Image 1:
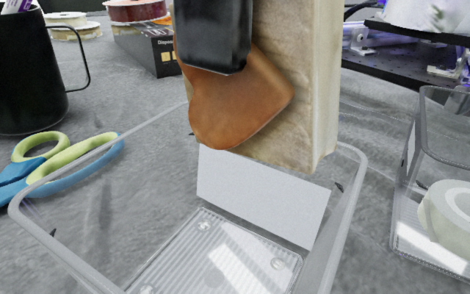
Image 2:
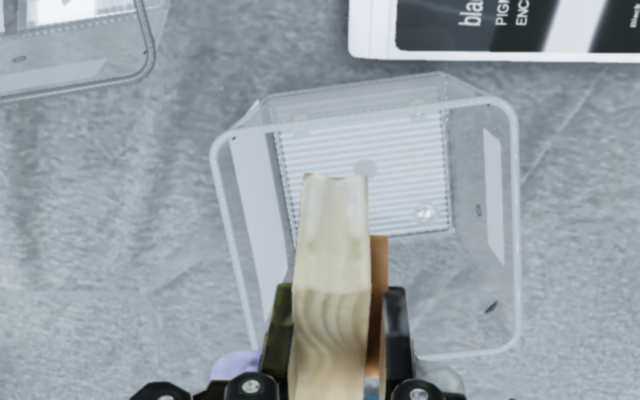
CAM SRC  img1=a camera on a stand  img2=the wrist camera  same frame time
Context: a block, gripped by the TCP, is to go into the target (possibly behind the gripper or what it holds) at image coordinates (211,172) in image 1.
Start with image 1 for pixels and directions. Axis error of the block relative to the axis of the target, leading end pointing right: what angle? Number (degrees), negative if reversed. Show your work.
Leading end at (260, 145)
30 mm back along its center line: (253, 63)
If it were straight, that would be at (268, 66)
The difference has a component of 14.0 px left
At about 3.15 px/mm, that's 14.0 / 3.15 = 4.4 mm
Its rear end leans asin(4.4 / 30) = 8° that way, so its leading end points right
So: 8
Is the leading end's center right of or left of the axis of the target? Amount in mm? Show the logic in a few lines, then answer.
Leading end at (260, 145), target at (211, 172)
Gap along the axis ≈ 10.0 mm
Pushed straight in, it lands at (258, 166)
Its miss has a component of 45.8 px right
Scale that way ≈ 2.58 px/mm
Offset = 45.8 / 2.58 = 17.8 mm
So: Right, 17.8 mm
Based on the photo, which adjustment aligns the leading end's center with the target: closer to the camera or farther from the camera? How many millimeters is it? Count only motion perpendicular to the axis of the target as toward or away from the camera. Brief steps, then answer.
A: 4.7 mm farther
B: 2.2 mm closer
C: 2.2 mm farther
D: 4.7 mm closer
Image 1: leading end at (260, 145), target at (211, 172)
Image 2: leading end at (333, 235), target at (374, 250)
Let g be the gap along the axis, d the offset away from image 1's camera, and s the offset to the right in image 1
s ≈ 17.7 mm
In image 1 it looks 9.4 mm out along the axis: 0.76 g + 0.64 d - 0.07 s = 9.4
In image 2 it looks -12.8 mm across the axis (right is positive): -0.87 d - 0.49 s = -12.8
Solving: g = 10.0 mm, d = 4.7 mm
So: D
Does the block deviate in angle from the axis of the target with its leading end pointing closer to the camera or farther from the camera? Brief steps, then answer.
If it were straight, the block would be seen about 56° from end-on
It's seen about 64° from end-on
Its rear end leans 64 - 56 = 8° farther from the camera, so its leading end points closer to the camera
So: Closer
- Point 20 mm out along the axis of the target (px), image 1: (210, 127)
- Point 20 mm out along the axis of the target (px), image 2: (378, 281)
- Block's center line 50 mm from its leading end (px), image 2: (328, 355)
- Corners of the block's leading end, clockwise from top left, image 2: (303, 171), (367, 173), (360, 291), (304, 289)
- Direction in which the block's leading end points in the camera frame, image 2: [0.04, -0.60, 0.80]
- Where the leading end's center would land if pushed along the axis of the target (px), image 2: (333, 221)
